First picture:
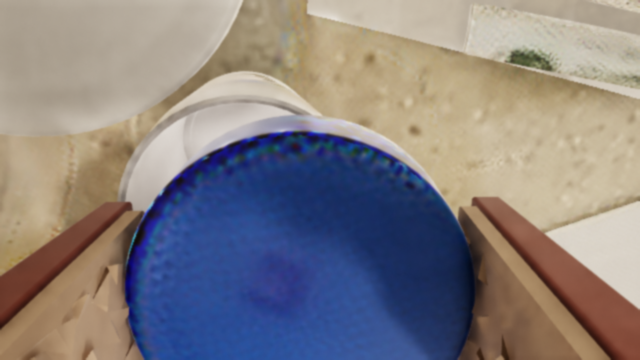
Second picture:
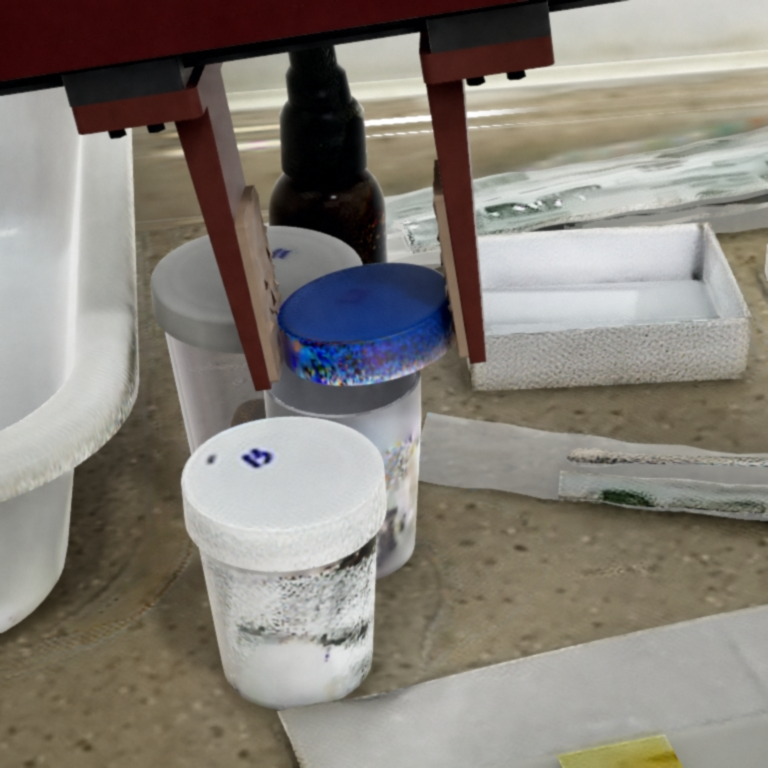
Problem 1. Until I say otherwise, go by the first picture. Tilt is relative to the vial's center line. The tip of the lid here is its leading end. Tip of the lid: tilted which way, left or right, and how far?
7° to the right
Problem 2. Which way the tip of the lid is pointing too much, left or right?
It points too much to the right.
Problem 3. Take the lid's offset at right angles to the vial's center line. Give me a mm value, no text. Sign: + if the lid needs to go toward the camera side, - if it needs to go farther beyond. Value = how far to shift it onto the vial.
3
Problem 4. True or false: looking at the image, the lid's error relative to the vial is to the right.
True
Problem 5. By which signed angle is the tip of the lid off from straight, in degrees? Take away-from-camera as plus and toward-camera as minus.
+2°
